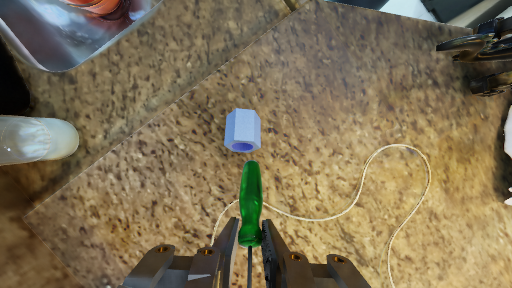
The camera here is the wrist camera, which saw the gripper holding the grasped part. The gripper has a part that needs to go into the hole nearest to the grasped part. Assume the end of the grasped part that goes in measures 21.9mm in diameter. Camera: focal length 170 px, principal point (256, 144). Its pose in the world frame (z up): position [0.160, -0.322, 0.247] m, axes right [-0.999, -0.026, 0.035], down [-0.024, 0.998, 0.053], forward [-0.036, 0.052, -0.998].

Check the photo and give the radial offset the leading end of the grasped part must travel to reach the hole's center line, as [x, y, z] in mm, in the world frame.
[10.6, -7.0, 14.5]

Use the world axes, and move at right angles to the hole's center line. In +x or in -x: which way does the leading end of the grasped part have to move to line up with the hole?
+x

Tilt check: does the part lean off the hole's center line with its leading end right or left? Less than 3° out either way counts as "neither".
neither

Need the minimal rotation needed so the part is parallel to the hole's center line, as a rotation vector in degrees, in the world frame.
[-27, 0, 0]

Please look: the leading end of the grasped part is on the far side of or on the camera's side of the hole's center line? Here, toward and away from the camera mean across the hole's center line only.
far side

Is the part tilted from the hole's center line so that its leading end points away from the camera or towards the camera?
away

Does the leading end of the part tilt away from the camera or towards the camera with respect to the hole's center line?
away

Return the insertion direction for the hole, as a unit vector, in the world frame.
[0.00, -0.90, -0.44]
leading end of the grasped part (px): (251, 163)
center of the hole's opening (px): (242, 146)
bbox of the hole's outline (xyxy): [231, 142, 253, 150]
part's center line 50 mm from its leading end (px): (250, 202)
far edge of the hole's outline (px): (242, 150)
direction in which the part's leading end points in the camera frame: [-0.01, -0.64, 0.76]
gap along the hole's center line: 14.5 mm
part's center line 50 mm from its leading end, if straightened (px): (250, 209)
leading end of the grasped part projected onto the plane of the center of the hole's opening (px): (251, 152)
